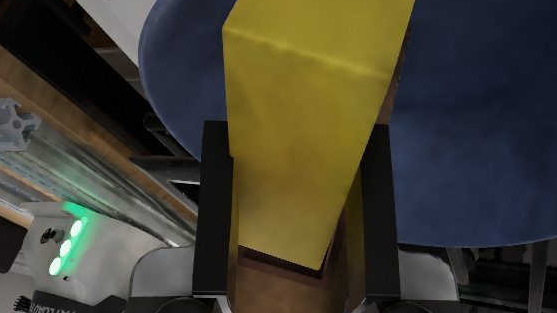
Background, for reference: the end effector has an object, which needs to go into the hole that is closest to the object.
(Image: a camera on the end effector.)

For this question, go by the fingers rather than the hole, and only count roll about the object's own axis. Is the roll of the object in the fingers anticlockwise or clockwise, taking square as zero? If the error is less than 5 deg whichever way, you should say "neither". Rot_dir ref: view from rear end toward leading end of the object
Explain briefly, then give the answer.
Across its leading end, its midline runs from (249, 206) to (330, 233)
Square in the fingers, that would run from (246, 218) to (332, 221)
So it's rolled about 18° clockwise
Final answer: clockwise
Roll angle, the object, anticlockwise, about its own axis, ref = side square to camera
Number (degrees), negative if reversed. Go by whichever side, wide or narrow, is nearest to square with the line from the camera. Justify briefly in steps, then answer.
Across its leading end, its midline runs from (249, 206) to (330, 233)
Square to the camera, that would run from (247, 212) to (332, 227)
So it's rolled about 9° clockwise
Final answer: -9
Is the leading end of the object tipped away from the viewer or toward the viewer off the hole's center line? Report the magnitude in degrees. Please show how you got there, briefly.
If it were straight, the object would be seen about 19° from end-on
It's seen about 26° from end-on
Its rear end leans 26 - 19 = 7° away from the viewer, so its leading end points toward the viewer
Final answer: toward, 7 deg
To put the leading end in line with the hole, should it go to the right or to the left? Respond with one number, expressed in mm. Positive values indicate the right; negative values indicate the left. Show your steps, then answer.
Leading end at (290, 219), hole at (293, 229)
Gap along the axis ≈ 14.8 mm
Pushed straight in, it lands at (286, 234)
Its miss has a component of 5.1 px to the left
Scale that way ≈ 3.01 px/mm
Offset = 5.1 / 3.01 = 1.7 mm
Final answer: 1.7
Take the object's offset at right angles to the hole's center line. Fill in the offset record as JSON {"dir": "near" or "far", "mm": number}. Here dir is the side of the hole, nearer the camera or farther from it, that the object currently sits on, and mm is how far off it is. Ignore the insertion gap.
{"dir": "near", "mm": 2.3}
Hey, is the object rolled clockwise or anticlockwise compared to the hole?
clockwise
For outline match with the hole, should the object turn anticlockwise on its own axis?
yes
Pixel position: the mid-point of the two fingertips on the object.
(294, 147)
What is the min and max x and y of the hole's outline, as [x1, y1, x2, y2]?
[240, 180, 343, 280]
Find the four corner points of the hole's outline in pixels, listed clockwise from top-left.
(265, 180), (343, 203), (322, 280), (240, 256)
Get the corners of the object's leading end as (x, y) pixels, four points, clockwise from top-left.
(263, 172), (342, 197), (318, 271), (234, 243)
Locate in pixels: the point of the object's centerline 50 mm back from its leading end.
(308, 116)
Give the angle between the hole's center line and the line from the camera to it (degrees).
18 deg
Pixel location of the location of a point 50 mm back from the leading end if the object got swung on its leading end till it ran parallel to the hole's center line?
(308, 141)
